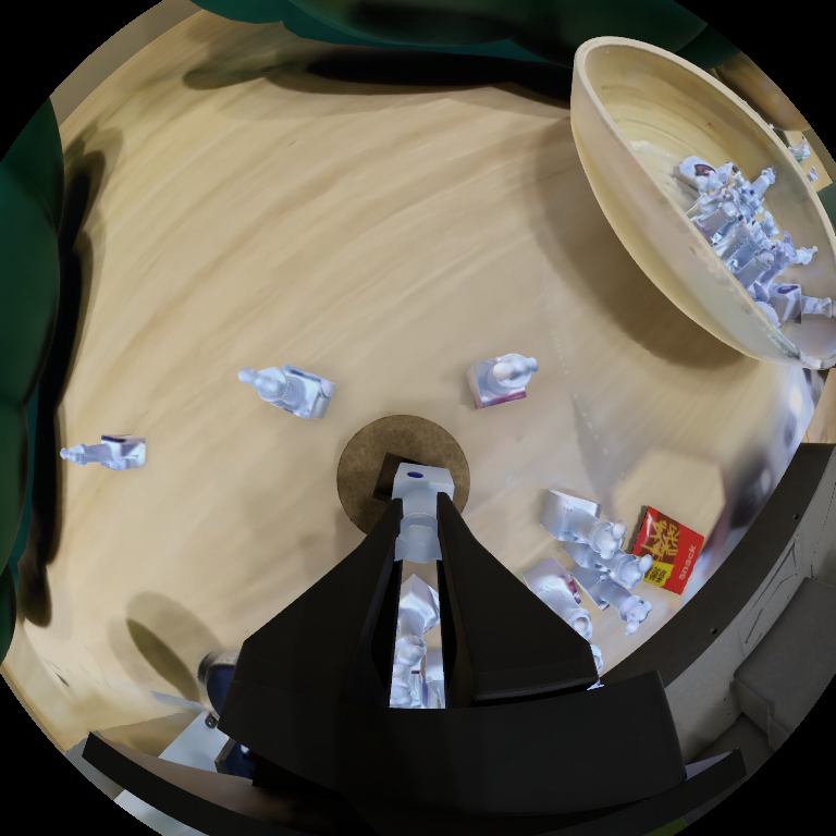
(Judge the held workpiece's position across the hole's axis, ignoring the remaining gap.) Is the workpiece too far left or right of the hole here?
right
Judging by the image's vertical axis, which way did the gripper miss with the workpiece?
Down
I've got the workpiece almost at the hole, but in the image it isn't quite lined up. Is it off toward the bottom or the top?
bottom
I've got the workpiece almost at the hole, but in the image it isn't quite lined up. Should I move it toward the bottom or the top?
top
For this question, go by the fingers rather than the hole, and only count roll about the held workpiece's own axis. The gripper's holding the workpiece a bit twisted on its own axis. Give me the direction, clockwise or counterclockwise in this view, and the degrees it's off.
Clockwise, 8°
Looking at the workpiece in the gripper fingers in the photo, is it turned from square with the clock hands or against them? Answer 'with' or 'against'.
with
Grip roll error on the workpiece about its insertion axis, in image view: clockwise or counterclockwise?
clockwise
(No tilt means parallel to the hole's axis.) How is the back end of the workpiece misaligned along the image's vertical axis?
Tilted down
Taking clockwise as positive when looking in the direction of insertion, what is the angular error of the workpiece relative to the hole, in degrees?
-10°
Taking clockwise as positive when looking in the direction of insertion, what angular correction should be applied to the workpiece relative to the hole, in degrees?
10°
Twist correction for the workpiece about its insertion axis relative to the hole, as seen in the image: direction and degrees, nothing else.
clockwise 10°
